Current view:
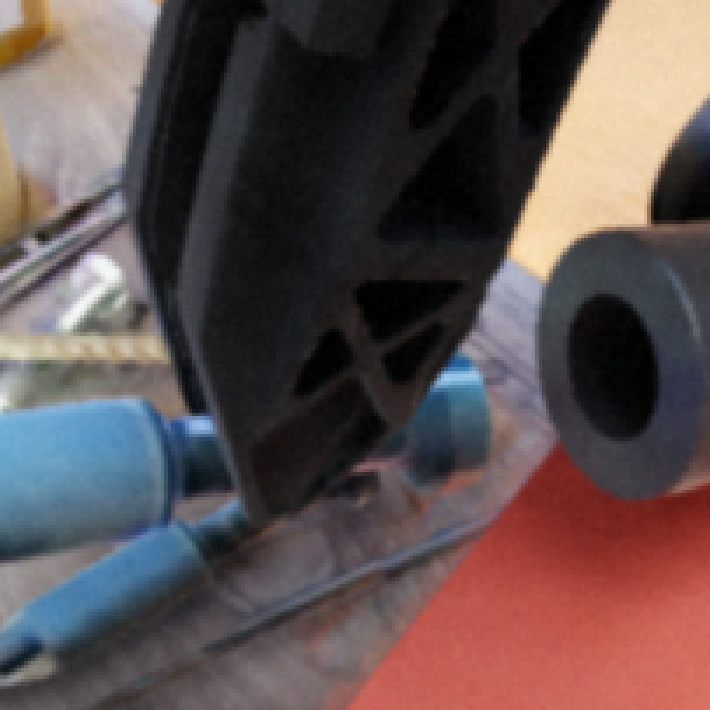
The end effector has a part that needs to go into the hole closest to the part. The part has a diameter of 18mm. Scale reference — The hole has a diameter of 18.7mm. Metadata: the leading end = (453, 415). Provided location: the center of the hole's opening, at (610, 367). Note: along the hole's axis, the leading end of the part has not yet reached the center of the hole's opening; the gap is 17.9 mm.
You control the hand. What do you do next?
Swing the part's back end 4° away from the viewer, pivoting on its leading end. Move the part 2.2 mm toward the top of the picture and 9.8 mm toward the viewer. Then push it straight in.
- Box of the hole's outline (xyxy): [566, 293, 658, 441]
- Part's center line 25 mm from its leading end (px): (265, 445)
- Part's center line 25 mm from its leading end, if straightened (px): (262, 453)
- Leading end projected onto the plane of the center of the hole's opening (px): (570, 392)
